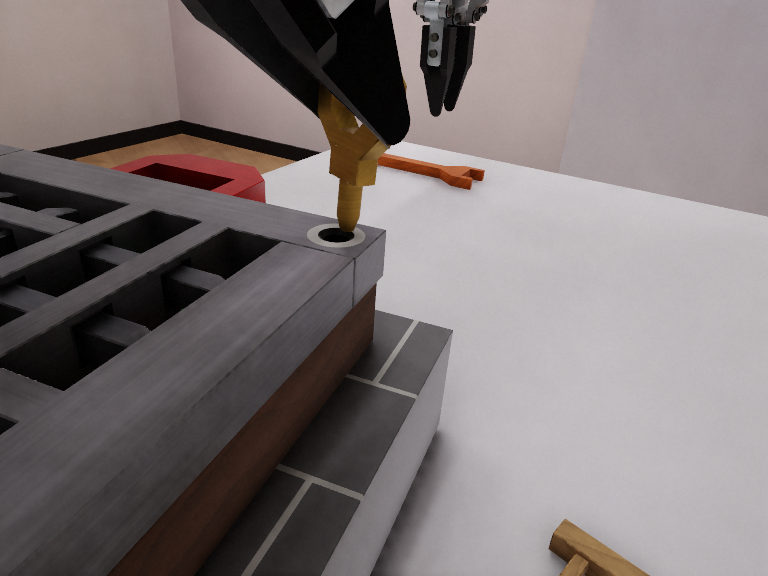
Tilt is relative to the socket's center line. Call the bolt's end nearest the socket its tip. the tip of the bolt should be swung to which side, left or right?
right

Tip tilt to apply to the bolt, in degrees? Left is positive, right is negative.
-3.2°

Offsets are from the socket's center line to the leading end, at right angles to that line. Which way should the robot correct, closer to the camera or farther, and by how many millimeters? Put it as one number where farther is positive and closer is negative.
-1.9 mm

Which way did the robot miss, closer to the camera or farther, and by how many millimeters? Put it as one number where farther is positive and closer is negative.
+1.9 mm

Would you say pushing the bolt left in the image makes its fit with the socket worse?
No

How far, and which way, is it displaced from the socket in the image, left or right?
2.7 mm right

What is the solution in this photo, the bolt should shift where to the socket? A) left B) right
A
